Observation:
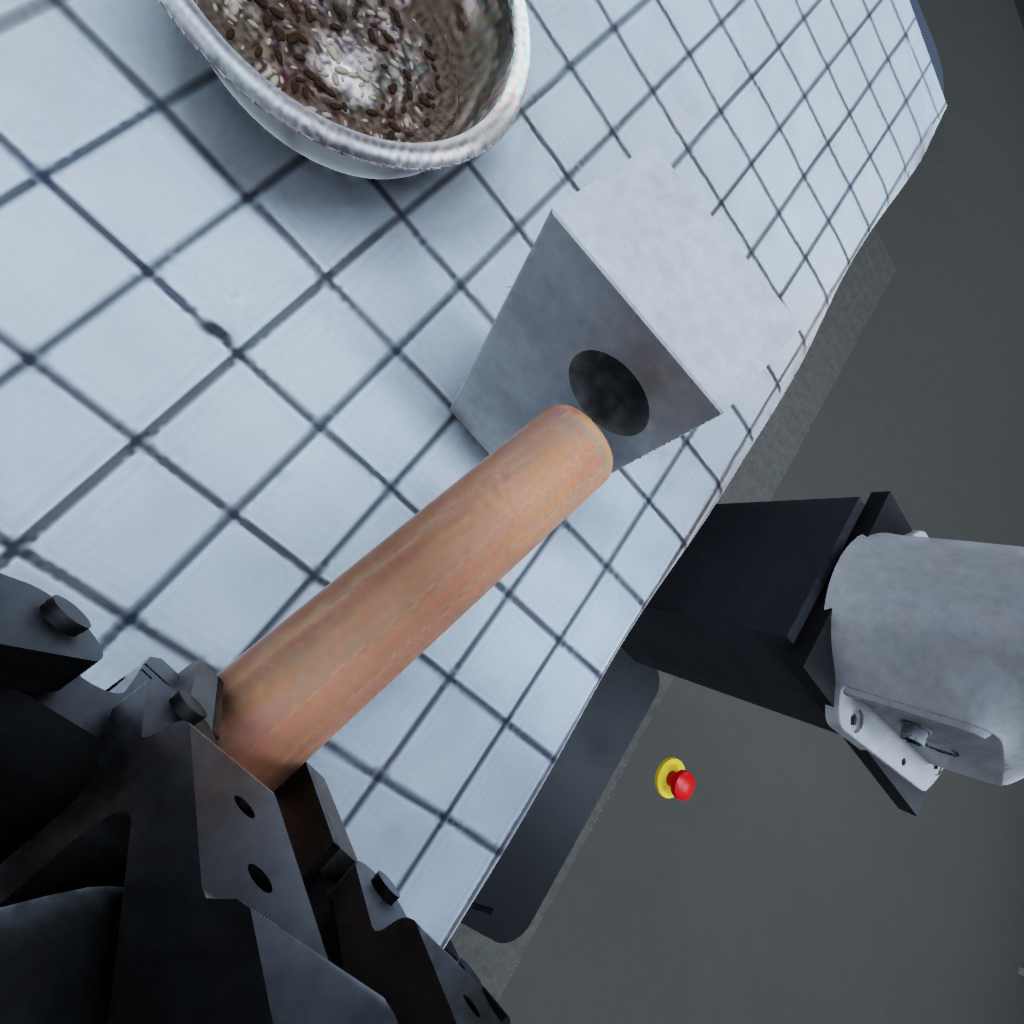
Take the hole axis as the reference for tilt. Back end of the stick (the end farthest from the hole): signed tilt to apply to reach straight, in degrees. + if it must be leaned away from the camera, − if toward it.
-2.0°
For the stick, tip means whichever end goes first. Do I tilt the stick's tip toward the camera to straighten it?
No.
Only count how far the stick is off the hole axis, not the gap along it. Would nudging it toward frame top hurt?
No
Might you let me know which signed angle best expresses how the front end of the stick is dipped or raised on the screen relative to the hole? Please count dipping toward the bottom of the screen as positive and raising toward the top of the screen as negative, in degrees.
+2.0°
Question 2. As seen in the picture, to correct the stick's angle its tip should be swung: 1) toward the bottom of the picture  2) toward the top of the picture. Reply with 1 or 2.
2
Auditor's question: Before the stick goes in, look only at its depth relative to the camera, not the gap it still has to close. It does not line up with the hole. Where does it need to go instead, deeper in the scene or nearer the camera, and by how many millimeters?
Nearer the camera, 2.4 mm
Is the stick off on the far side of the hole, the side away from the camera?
Yes
